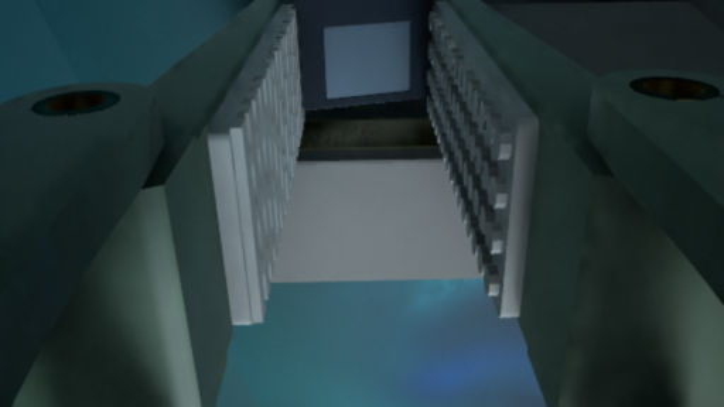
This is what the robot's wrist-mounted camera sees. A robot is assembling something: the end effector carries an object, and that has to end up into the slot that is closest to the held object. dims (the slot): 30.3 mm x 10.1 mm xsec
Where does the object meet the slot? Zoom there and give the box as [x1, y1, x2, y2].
[220, 0, 490, 270]
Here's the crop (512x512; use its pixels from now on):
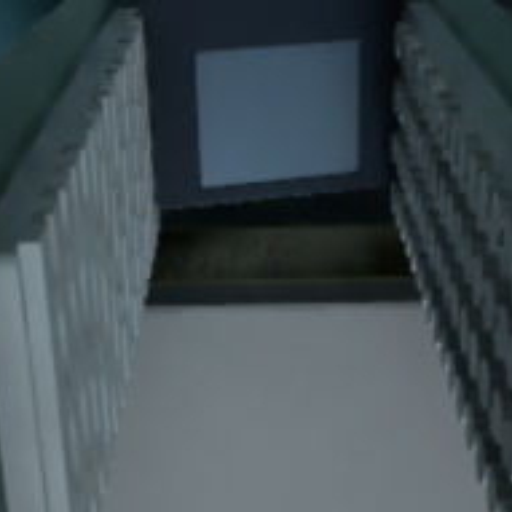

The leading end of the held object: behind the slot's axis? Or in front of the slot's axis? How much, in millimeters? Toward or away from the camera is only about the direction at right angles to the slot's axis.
0 mm

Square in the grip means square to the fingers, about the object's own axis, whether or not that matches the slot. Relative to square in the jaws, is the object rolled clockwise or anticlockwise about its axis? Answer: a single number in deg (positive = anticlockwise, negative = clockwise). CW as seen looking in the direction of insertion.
15.4
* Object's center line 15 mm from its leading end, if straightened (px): (274, 47)

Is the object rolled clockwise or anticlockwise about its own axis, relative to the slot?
Anticlockwise
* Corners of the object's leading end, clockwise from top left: (150, 197), (382, 172), (398, 184), (159, 210)
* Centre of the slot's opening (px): (282, 252)

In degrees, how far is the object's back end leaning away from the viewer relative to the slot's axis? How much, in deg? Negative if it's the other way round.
11.4
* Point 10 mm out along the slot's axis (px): (281, 166)

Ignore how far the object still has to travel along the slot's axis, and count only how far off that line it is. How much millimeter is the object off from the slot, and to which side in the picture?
1 mm to the left
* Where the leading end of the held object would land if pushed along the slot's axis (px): (275, 254)

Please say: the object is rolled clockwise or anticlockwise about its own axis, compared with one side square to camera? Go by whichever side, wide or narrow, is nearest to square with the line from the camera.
Anticlockwise
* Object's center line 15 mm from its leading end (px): (272, 37)
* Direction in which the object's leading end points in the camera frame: [0.02, 0.90, 0.44]
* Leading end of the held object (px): (275, 190)
